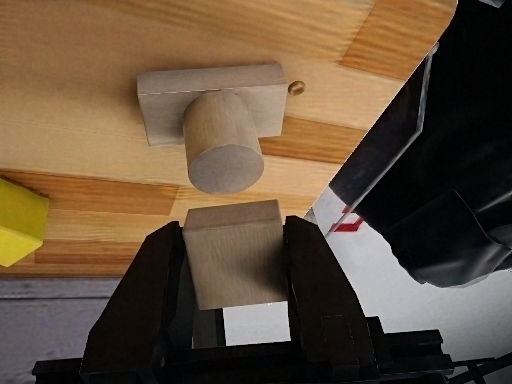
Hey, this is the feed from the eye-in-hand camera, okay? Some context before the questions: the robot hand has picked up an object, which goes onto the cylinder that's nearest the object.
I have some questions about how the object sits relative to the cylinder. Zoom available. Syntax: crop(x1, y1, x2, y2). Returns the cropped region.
crop(60, 130, 300, 370)
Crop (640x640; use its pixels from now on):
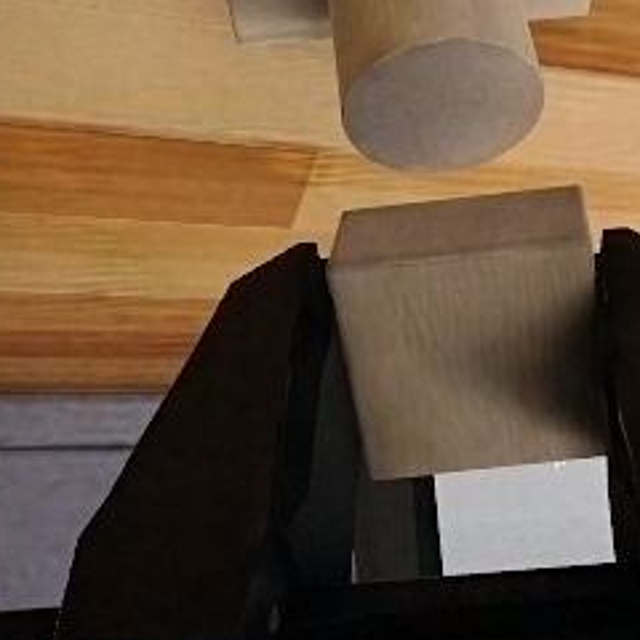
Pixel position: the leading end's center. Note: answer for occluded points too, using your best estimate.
(477, 302)
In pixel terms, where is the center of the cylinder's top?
(445, 112)
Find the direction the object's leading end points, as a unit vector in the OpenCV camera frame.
[-0.02, -0.40, 0.91]
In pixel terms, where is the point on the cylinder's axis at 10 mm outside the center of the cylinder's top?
(455, 166)
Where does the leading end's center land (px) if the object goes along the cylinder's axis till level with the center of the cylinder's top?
(443, 123)
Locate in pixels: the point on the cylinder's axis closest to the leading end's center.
(479, 292)
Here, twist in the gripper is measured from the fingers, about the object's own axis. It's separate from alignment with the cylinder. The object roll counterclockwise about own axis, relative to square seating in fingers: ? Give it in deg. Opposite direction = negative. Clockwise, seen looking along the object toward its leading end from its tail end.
2
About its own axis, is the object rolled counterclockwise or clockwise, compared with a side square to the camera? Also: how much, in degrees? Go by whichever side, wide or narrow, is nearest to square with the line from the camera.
9° counterclockwise
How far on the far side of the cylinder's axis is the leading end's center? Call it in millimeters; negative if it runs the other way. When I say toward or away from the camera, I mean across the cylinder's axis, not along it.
2.4
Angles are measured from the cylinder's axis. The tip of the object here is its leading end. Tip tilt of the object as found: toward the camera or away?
As found, the tip is tilted 29° away from the camera.
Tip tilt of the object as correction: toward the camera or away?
As correction, the tip should be tilted 29° toward the camera.
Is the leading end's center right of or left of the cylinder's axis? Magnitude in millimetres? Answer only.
0.5 mm left
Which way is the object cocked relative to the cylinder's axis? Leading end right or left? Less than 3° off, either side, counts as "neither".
Right
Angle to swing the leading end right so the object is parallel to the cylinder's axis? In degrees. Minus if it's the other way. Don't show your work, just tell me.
-6
